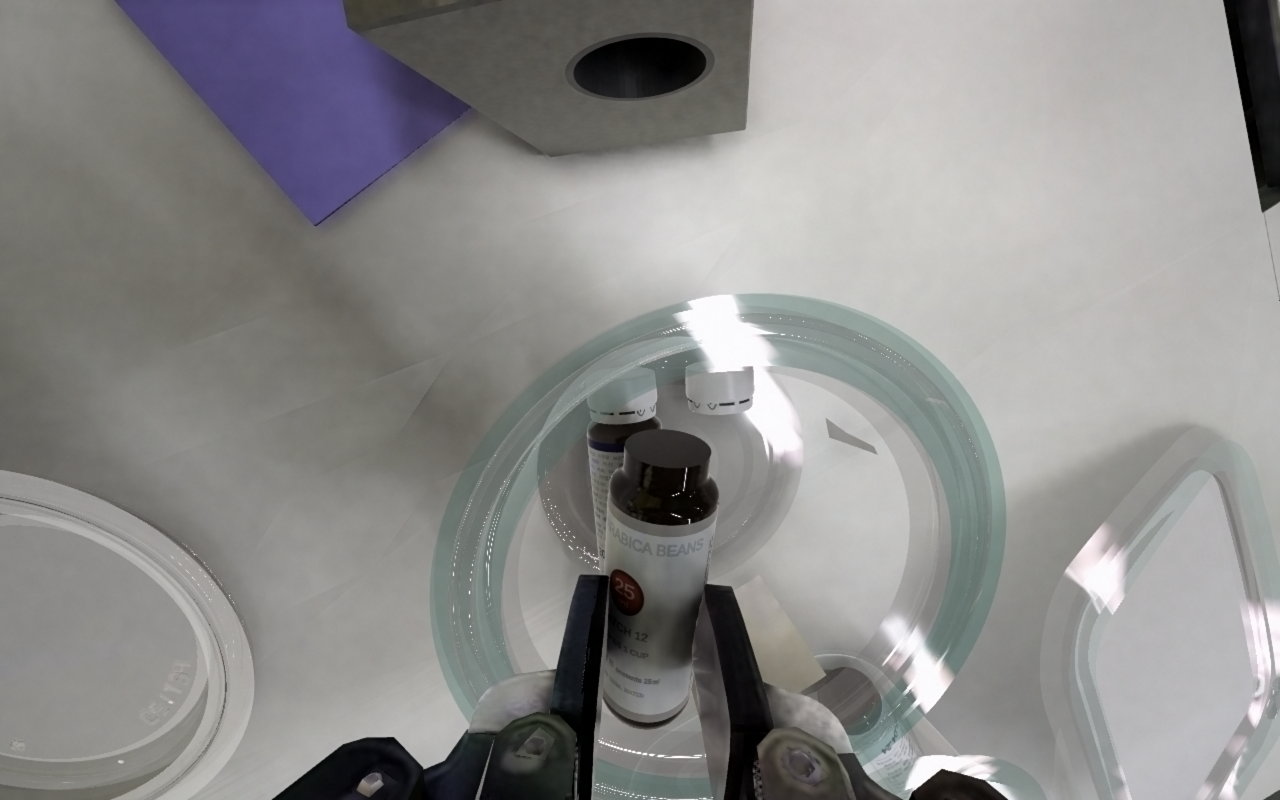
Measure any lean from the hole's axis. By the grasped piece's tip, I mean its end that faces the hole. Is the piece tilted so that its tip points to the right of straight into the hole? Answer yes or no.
yes
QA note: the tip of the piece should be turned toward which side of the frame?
Left
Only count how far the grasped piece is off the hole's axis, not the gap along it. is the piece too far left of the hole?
no
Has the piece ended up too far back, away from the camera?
No
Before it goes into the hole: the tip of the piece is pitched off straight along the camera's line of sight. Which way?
Toward the lens
